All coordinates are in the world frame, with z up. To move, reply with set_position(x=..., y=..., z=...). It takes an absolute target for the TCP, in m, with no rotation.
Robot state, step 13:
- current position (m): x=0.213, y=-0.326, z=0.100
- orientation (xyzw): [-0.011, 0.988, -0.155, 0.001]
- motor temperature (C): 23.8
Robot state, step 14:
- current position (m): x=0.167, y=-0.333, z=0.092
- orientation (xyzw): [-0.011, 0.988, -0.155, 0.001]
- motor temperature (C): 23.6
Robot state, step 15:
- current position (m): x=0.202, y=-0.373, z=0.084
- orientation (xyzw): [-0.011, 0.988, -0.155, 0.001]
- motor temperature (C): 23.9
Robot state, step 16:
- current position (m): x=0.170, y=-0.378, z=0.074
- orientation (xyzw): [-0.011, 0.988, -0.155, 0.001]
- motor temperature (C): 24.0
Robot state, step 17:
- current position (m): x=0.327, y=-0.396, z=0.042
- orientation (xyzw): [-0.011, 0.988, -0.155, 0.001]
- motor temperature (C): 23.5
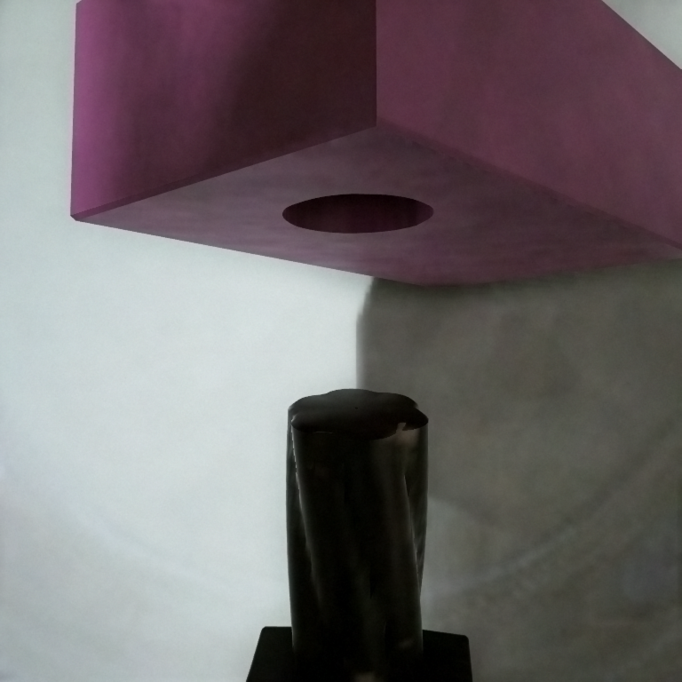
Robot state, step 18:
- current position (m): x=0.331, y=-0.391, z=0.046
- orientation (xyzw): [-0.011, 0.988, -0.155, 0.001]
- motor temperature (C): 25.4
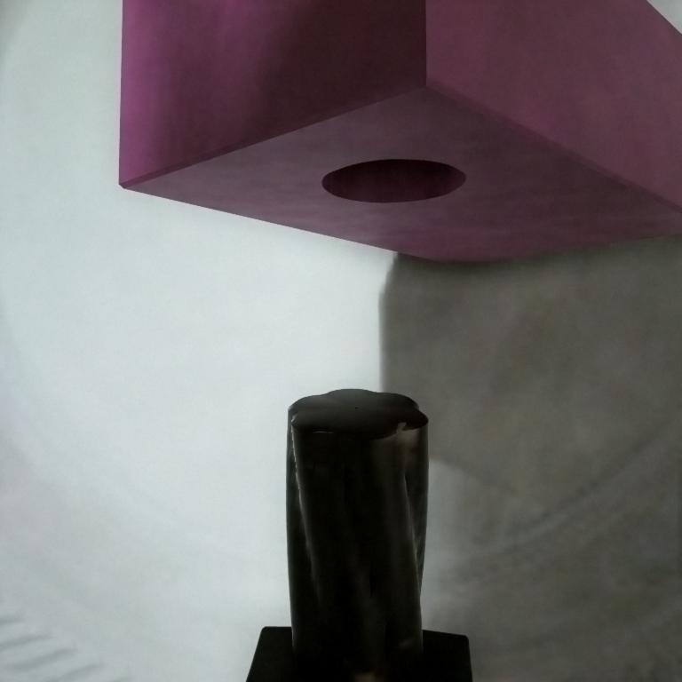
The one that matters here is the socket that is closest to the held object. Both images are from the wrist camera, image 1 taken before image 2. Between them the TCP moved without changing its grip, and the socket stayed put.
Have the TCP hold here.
set_position(x=0.331, y=-0.391, z=0.046)
